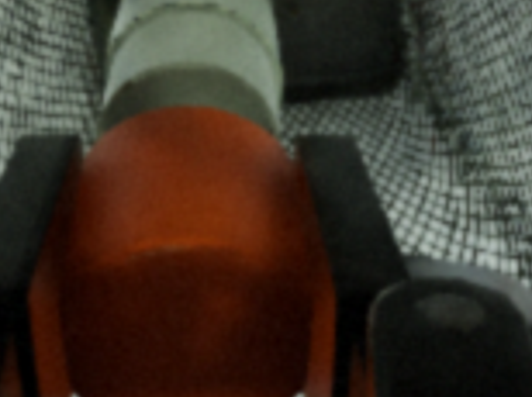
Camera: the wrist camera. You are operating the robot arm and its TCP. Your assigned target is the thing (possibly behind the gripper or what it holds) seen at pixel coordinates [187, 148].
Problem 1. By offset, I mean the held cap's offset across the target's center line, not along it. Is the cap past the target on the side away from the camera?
Yes
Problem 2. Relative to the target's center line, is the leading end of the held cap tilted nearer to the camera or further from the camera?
nearer
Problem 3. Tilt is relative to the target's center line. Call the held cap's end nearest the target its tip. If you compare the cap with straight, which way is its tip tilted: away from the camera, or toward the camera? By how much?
Toward the camera, 4.8 degrees
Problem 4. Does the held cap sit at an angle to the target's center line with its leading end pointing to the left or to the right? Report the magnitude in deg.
1.1 degrees left
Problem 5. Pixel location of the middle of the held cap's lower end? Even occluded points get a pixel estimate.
x=188, y=205
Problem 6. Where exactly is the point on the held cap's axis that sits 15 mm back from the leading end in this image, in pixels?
x=186, y=287
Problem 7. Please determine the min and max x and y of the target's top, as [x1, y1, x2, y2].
[94, 61, 280, 227]
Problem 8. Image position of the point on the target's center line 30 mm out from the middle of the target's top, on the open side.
x=178, y=282
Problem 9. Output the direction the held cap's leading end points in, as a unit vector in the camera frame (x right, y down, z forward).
[-0.04, -0.59, 0.81]
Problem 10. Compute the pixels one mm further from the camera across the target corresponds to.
6.9
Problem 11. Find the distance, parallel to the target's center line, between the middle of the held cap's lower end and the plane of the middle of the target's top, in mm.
11.8 mm
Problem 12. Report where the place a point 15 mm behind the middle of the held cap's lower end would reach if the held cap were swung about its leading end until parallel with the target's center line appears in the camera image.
x=184, y=277
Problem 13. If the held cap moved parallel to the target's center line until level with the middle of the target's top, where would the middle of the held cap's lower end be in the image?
x=190, y=159
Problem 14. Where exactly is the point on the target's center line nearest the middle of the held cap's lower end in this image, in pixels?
x=184, y=193
